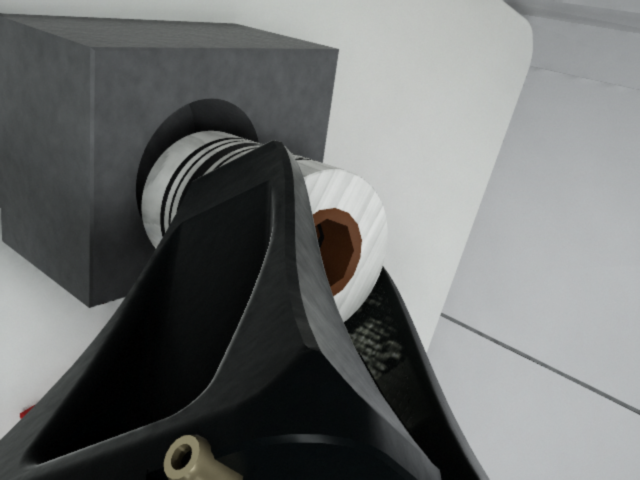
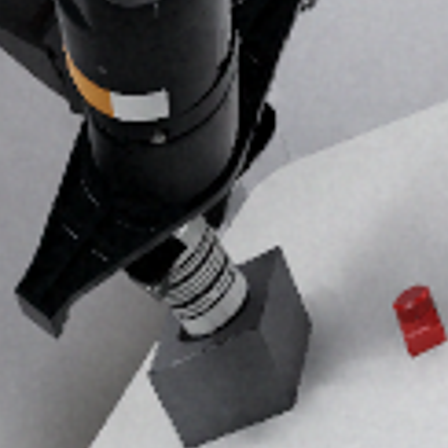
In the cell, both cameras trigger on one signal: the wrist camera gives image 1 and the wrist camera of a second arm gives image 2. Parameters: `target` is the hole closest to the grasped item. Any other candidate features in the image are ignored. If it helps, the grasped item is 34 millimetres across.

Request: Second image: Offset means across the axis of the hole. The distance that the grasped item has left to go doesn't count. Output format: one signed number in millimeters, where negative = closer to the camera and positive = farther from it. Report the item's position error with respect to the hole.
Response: -4

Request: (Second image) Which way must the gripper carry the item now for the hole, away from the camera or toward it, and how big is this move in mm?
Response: Away from the camera, 4 mm.

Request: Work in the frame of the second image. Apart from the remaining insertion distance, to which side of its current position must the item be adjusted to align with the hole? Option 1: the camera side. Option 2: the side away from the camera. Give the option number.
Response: 2

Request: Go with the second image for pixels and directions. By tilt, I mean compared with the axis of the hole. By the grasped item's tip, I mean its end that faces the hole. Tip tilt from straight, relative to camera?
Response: 8° away from the camera.

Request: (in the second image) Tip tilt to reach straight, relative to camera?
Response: 8° toward the camera.

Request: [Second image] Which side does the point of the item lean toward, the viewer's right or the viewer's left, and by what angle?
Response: The viewer's right, 9°

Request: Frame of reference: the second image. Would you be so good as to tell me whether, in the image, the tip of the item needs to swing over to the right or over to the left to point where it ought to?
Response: It needs to swing 9° over to the left.

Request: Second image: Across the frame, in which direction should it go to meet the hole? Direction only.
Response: left

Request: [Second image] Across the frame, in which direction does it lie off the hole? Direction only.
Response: right

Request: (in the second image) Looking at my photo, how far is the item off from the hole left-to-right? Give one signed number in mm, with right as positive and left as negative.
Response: +3 mm
